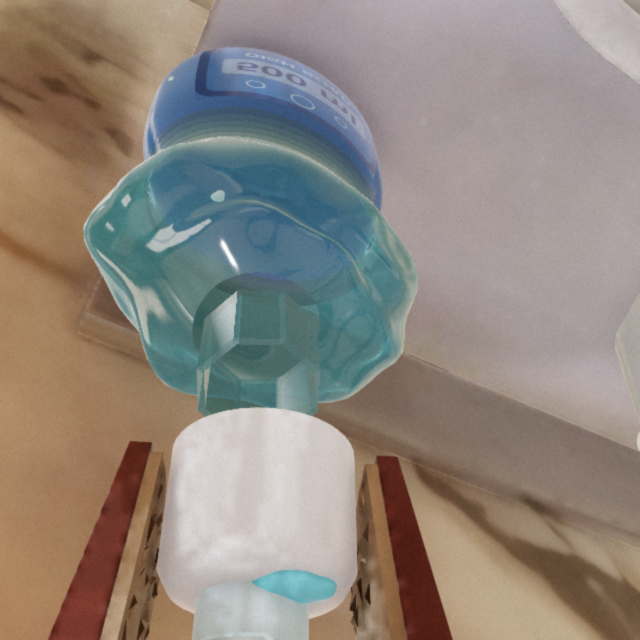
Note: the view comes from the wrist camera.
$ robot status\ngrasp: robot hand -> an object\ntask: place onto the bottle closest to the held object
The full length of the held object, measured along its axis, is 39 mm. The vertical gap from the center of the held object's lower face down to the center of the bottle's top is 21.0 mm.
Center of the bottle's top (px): (258, 390)
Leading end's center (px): (263, 459)
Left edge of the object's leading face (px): (172, 456)
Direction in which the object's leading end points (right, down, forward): [0.00, -0.75, 0.66]
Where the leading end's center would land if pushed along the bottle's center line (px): (264, 390)
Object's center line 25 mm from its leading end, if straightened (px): (262, 574)

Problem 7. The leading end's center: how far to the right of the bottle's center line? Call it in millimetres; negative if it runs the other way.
+1.2

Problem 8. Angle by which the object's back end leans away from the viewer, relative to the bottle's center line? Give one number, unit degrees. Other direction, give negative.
+19.8

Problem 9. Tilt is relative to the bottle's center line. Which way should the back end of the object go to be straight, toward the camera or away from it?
Toward the camera, by 19.8°.

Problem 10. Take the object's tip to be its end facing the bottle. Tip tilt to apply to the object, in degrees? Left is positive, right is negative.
+2.0°

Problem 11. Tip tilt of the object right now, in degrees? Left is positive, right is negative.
-2.0°
